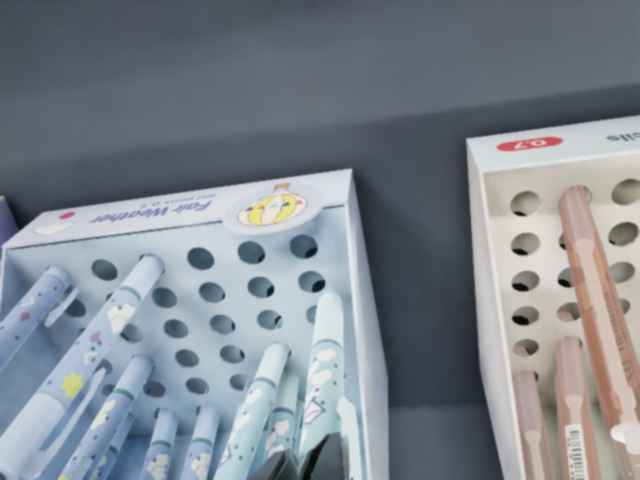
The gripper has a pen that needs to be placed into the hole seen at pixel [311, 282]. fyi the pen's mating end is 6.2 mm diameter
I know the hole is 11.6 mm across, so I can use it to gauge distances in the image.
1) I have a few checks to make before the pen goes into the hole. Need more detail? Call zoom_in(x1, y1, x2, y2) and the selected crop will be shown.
zoom_in(290, 240, 400, 350)
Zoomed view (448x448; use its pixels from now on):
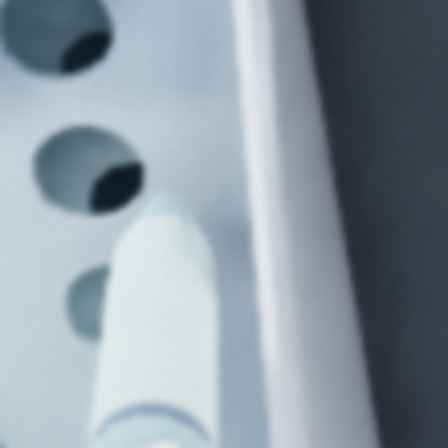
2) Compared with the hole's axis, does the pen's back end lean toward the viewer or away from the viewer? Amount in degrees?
Toward, 8.8 degrees
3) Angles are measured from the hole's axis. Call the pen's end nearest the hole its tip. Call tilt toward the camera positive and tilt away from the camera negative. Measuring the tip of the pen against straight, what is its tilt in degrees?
-8.8°
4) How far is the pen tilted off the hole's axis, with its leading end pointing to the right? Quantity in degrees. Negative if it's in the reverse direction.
-1.3
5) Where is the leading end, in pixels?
(166, 198)
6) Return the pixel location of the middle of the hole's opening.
(88, 173)
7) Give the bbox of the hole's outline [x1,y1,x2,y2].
[31, 125, 144, 221]
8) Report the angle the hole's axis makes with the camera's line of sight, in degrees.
33.1 degrees
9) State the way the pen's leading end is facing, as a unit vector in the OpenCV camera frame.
[0.04, -0.34, 0.94]
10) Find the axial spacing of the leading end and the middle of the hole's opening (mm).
3.5 mm
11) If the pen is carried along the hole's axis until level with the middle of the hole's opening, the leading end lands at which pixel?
(169, 180)
